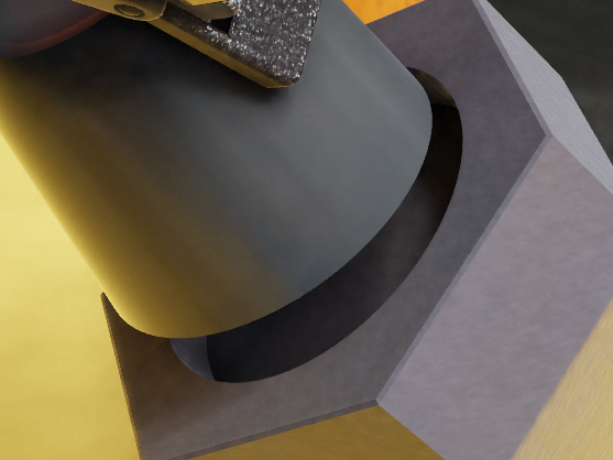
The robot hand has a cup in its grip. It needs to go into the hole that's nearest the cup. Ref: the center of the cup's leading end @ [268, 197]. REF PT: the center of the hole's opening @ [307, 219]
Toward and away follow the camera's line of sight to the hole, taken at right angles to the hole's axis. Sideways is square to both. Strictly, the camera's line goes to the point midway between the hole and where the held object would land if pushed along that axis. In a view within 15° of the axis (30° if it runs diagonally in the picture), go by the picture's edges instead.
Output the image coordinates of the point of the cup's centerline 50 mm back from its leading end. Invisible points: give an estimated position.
[133, 25]

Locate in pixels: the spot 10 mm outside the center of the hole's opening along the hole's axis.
[277, 193]

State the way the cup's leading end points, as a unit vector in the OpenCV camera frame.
[0.52, 0.66, 0.55]

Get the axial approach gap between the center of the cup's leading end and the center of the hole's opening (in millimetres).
8.8 mm

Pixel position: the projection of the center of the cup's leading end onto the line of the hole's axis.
[280, 196]

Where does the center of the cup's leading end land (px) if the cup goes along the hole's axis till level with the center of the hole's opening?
[294, 220]

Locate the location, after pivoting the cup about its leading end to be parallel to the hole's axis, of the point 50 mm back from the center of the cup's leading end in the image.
[105, 56]

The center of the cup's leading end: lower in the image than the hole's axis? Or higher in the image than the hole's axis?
Lower

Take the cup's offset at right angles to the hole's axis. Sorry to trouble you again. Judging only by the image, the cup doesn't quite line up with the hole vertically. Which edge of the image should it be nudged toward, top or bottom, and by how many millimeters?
Top, 1.9 mm

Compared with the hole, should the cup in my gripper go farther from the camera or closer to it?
It should go closer to the camera.

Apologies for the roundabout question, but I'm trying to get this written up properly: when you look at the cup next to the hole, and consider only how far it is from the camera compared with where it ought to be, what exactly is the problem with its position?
It's too far from the camera

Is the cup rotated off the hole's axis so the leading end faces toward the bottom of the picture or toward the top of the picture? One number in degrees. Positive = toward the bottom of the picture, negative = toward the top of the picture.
9.5

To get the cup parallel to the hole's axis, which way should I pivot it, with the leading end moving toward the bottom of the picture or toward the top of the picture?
Up
